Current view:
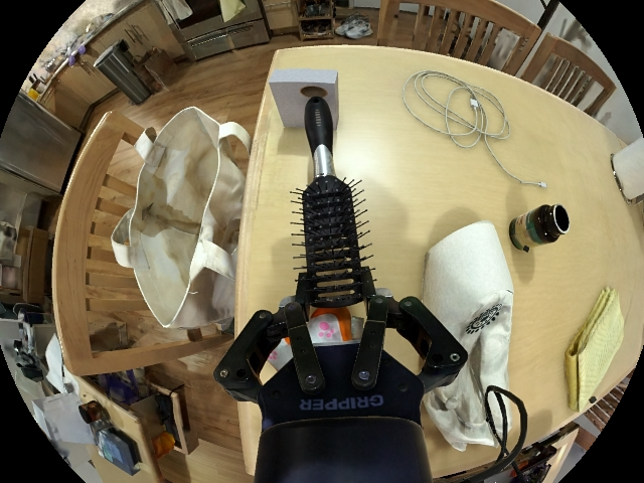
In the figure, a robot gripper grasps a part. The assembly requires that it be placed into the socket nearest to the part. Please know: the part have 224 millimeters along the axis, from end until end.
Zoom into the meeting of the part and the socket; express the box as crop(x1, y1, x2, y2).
crop(250, 50, 360, 160)
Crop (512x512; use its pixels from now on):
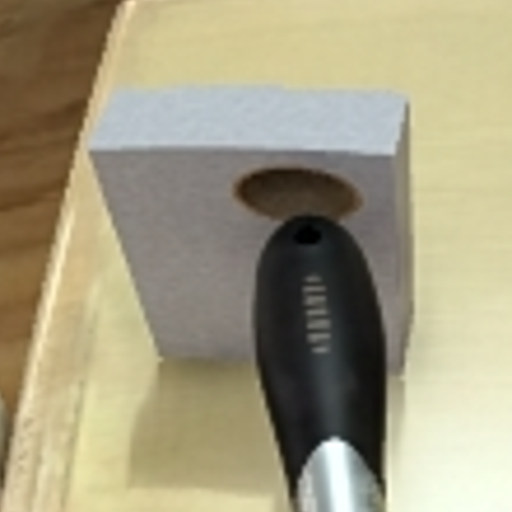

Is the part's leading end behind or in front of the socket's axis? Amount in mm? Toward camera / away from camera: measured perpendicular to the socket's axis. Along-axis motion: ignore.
behind, 3.7 mm

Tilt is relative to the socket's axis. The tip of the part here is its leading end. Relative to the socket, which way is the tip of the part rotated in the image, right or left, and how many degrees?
Left, 15 degrees

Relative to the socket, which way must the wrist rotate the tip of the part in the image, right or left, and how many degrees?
Right, 15 degrees

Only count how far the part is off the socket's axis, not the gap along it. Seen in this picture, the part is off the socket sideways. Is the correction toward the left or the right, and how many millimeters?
Toward the left, 3.7 mm

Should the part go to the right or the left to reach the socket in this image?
The left

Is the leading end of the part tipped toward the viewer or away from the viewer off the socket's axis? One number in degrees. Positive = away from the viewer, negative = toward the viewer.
5

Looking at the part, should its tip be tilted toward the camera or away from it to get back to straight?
toward
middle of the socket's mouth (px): [296, 195]
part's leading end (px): [305, 218]
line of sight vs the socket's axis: 45°
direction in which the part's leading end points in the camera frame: [-0.11, -0.98, 0.19]
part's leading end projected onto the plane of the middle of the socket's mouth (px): [307, 208]
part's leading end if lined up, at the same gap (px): [293, 204]
